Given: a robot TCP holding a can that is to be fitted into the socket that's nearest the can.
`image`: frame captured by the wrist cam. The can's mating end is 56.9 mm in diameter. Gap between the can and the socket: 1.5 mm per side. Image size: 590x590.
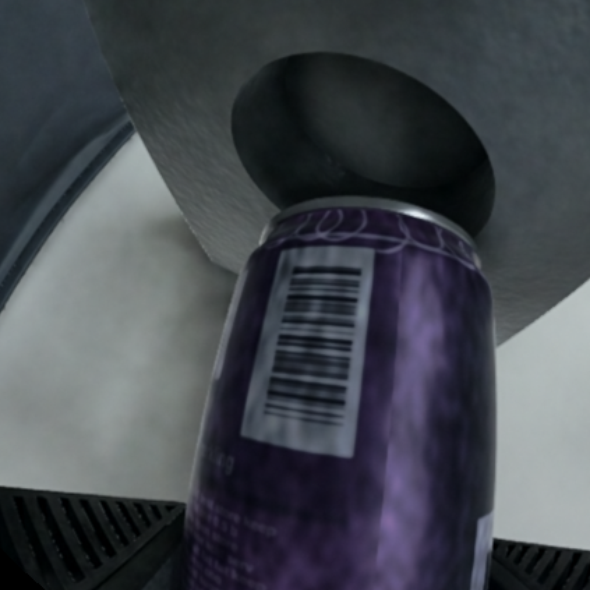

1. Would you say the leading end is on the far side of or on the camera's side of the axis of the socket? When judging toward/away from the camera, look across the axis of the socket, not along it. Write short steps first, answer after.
Leading end at [369, 261], socket at [351, 180]
Gap along the axis ≈ 7.3 mm
Pushed straight in, it lands at [378, 237]
Its miss has a component of 41.5 px away from the camera
Scale that way ≈ 2.39 px/mm
Offset = 41.5 / 2.39 = 17.4 mm
Answer: Far side
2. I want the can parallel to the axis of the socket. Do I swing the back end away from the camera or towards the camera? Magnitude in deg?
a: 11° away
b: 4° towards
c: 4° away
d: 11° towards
c
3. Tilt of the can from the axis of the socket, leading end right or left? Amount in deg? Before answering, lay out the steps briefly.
Leading end at [369, 261]
50 mm back along its center line: [344, 477]
If it were straight, that would be at [288, 462]
The difference has a component of 55.3 px right
At about 5.07 px/mm, that's 55.3 / 5.07 = 10.9 mm
Its back end leans asin(10.9 / 50) = 13° that way, so its leading end points left
Answer: 13° left
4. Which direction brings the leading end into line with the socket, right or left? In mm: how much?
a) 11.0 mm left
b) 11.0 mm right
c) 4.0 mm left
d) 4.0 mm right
a
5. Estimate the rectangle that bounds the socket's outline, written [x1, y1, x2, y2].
[231, 52, 495, 258]
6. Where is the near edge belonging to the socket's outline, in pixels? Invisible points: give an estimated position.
[388, 65]
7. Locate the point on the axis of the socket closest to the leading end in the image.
[338, 206]
